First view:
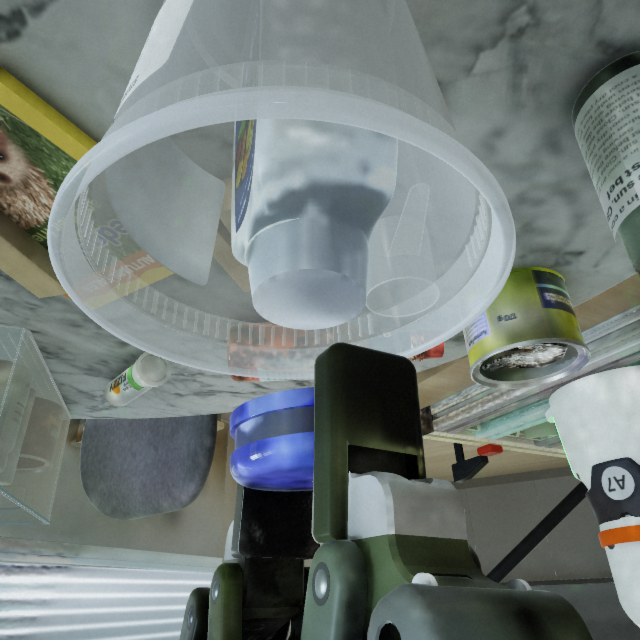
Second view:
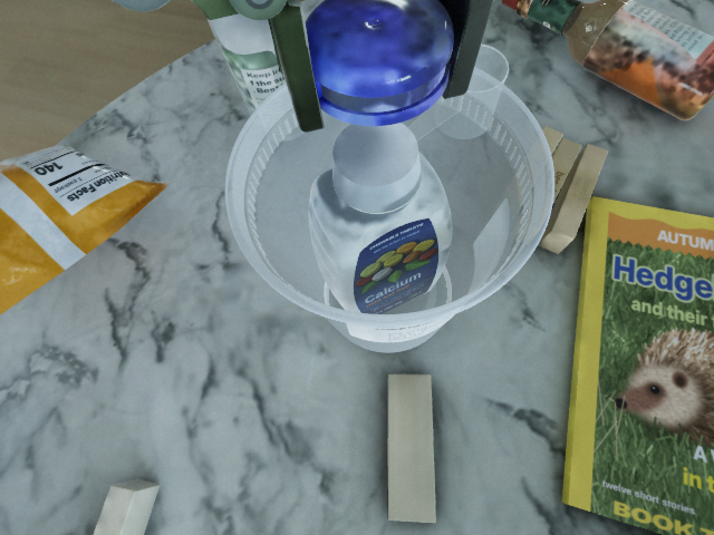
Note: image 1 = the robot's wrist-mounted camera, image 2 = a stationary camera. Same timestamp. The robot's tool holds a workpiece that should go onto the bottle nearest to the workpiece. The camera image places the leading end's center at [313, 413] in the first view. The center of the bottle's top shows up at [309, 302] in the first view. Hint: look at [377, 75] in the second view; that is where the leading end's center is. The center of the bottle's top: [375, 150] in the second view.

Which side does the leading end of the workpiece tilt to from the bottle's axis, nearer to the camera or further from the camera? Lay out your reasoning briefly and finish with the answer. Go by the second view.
If it were straight, the workpiece would be seen about 48° from end-on
It's seen about 52° from end-on
Its rear end leans 52 - 48 = 4° further from the camera, so its leading end points nearer to the camera
Final answer: nearer
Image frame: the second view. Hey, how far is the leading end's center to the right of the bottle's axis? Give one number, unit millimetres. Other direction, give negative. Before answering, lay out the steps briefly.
Leading end at [377, 75], bottle at [375, 150]
Gap along the axis ≈ 30.0 mm
Pushed straight on, it lands at [379, 145]
Its miss has a component of 5.0 px to the right
Scale that way ≈ 2.81 px/mm
Offset = 5.0 / 2.81 = 1.8 mm
Final answer: 1.8
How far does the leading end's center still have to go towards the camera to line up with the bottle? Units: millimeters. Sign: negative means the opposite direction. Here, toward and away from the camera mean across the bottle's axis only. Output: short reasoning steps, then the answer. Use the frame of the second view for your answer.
The second view: leading end at [377, 75], bottle at [375, 150]
The first view: leading end at [313, 413], bottle at [309, 302]
Let g be the gap along the axis, d the offset away from the second view's camera, and s the offset to the right in the second view
s ≈ 1.8 mm
In the second view it looks 20.4 mm out along the axis: 0.63 g + 0.78 d - 0.01 s = 20.4
In the first view it looks 0.4 mm across the axis (right is positive): 0.75 d - 0.66 s = 0.4
Solving: g = 29.8 mm, d = 2.1 mm
Final answer: 2.1
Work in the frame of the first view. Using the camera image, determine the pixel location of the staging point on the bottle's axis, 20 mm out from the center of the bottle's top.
[311, 371]
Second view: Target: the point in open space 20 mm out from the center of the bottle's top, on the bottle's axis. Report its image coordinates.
[372, 107]
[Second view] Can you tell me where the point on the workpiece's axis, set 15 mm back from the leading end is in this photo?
[375, 23]
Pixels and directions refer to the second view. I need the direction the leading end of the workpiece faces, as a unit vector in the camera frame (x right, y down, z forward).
[0.08, 0.44, 0.89]
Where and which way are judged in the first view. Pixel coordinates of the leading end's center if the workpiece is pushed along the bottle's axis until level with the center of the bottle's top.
[311, 307]
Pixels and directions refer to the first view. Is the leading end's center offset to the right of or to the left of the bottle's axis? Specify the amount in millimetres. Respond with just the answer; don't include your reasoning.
right, 0.4 mm
